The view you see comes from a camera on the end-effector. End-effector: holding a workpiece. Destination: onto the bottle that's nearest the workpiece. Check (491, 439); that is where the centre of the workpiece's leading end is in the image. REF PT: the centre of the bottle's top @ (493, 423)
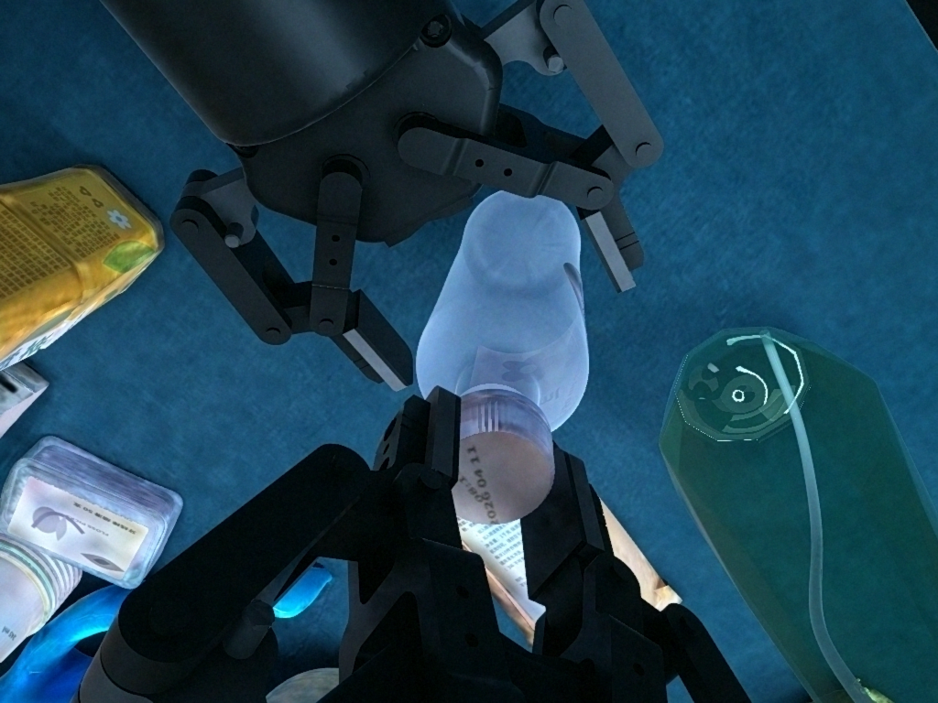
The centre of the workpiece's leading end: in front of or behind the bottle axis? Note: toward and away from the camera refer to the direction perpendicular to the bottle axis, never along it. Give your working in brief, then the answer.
Leading end at (491, 439), bottle at (493, 423)
Gap along the axis ≈ 5.8 mm
Pushed straight on, it lands at (492, 429)
Its miss has a component of 6.1 px away from the viewer
Scale that way ≈ 3.05 px/mm
Offset = 6.1 / 3.05 = 2.0 mm
So: Behind
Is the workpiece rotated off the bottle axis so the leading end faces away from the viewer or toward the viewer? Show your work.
Leading end at (491, 439)
10 mm back along its center line: (493, 461)
If it were straight, that would be at (489, 460)
The difference has a component of 1.2 px away from the viewer
At about 3.2 px/mm, that's 1.2 / 3.2 = 0.4 mm
Its back end leans asin(0.4 / 10) = 2° that way, so its leading end points toward the viewer
So: Toward
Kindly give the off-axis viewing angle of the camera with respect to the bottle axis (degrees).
31°
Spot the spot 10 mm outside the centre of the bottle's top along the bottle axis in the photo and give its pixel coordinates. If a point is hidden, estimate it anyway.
(491, 441)
